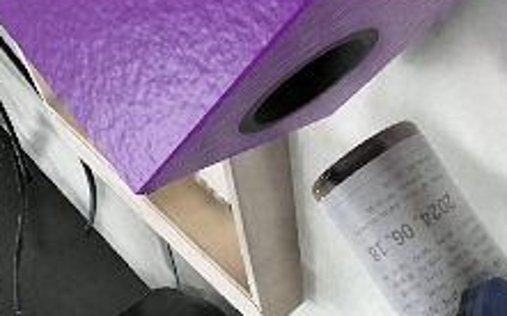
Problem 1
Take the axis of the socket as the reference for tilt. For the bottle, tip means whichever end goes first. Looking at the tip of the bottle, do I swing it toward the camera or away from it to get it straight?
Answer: Toward
